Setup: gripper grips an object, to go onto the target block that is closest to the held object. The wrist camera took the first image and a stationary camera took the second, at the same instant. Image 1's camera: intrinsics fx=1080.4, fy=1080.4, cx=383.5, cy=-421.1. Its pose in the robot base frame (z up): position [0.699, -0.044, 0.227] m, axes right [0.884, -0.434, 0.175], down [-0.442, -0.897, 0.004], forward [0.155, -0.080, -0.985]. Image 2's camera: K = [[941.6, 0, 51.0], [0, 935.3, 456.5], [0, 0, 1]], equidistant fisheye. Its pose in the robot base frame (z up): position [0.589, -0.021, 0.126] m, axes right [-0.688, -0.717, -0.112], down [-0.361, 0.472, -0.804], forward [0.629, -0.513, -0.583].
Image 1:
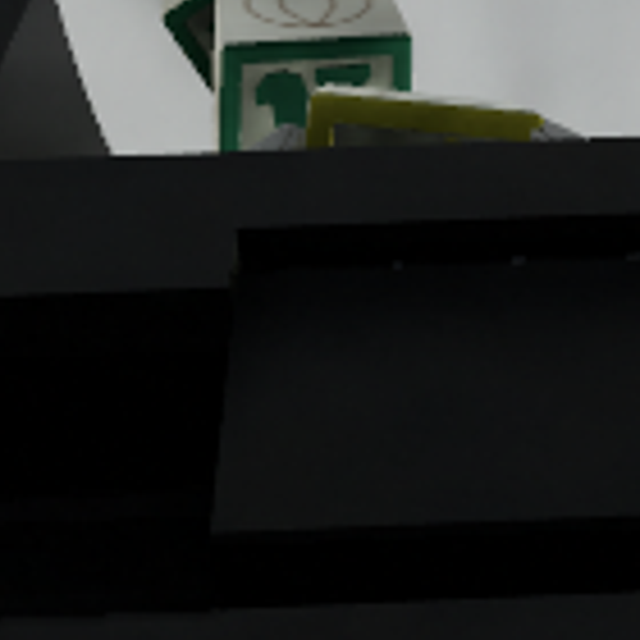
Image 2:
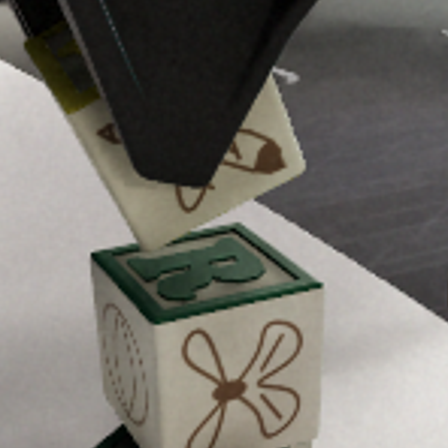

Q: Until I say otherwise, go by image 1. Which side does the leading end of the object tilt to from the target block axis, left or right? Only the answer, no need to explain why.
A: right
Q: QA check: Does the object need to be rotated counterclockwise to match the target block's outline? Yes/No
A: Yes
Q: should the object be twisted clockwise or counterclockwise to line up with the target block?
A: counterclockwise
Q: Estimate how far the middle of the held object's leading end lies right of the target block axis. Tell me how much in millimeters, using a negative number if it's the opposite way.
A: 10.6
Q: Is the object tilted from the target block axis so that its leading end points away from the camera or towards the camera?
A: away
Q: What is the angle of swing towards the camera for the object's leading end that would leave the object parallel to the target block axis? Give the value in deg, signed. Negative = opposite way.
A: 25
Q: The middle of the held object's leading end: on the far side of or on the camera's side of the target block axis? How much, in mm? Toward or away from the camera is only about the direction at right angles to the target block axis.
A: 8.5 mm to the far side
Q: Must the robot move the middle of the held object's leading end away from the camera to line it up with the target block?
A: no
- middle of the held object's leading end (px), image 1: (411, 205)
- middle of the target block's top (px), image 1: (316, 136)
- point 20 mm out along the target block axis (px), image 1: (333, 211)
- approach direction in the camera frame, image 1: [-0.17, 0.00, 0.98]
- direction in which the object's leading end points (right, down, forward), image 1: [0.00, 0.40, 0.92]
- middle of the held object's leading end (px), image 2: (195, 170)
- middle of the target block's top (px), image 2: (202, 264)
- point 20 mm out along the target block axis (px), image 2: (197, 148)
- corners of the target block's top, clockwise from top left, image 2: (86, 250), (242, 218), (329, 283), (151, 323)
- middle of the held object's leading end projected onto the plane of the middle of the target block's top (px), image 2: (198, 233)
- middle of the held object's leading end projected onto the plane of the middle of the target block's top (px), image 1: (396, 162)
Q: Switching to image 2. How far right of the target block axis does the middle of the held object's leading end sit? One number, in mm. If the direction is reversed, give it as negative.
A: -0.4
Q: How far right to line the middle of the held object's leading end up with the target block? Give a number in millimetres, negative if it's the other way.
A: 0.4
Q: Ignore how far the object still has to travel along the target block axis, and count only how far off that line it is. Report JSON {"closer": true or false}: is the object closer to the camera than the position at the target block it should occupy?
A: {"closer": false}
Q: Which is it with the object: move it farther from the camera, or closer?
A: Move it closer to the camera, 13.6 mm.
